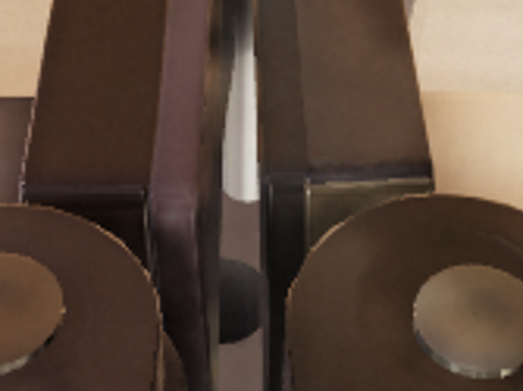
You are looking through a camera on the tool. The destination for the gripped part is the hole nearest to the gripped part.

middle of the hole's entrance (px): (222, 299)
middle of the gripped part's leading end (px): (248, 181)
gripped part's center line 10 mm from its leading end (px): (245, 101)
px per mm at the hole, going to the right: 11.5
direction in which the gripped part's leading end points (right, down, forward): [0.02, 0.70, 0.71]
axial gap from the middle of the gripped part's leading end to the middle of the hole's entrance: 19.6 mm
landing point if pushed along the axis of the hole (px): (254, 298)
